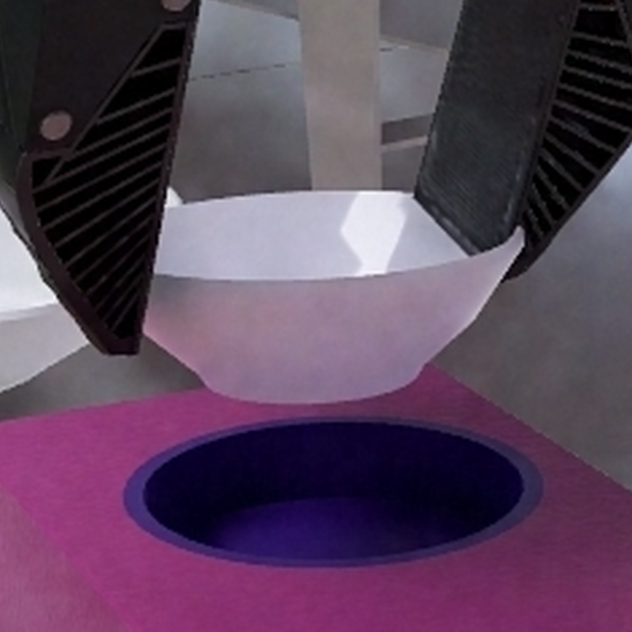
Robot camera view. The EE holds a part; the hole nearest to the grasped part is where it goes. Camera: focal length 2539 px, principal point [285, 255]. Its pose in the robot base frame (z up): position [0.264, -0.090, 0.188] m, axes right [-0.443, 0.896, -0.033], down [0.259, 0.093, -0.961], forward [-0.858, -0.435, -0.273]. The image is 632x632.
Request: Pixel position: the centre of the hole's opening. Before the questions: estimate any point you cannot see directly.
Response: [332, 485]

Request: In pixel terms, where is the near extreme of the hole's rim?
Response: [335, 559]

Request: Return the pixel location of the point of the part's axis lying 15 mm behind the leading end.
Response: [307, 285]

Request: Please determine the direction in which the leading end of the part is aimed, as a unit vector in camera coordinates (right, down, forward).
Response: [0.04, 0.98, 0.21]

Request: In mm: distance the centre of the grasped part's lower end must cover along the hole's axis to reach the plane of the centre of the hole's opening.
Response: 19.2 mm

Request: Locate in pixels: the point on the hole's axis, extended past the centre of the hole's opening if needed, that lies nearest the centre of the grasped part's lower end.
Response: [329, 376]

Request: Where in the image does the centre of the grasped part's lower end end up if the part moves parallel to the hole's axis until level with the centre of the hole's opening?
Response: [314, 483]

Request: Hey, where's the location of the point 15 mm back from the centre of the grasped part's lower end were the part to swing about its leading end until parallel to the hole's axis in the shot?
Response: [308, 287]

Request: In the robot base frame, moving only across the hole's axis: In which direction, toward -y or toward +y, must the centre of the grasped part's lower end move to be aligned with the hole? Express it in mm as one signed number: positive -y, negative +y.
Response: -3.2

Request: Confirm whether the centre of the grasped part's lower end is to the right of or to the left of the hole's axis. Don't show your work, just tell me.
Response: Left

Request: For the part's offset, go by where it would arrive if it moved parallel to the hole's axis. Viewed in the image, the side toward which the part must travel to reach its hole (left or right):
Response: Right

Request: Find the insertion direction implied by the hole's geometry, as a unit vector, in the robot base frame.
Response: [0.00, 0.00, -1.00]

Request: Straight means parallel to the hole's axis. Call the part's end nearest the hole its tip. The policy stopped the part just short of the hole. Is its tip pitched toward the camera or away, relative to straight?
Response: Its tip is pitched toward the camera.

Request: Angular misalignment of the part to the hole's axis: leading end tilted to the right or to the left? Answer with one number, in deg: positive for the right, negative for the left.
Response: 1

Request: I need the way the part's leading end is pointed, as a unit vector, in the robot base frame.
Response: [0.05, 0.04, -1.00]

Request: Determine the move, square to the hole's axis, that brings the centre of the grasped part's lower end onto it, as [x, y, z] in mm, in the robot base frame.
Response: [-0.2, 3.2, 0.0]
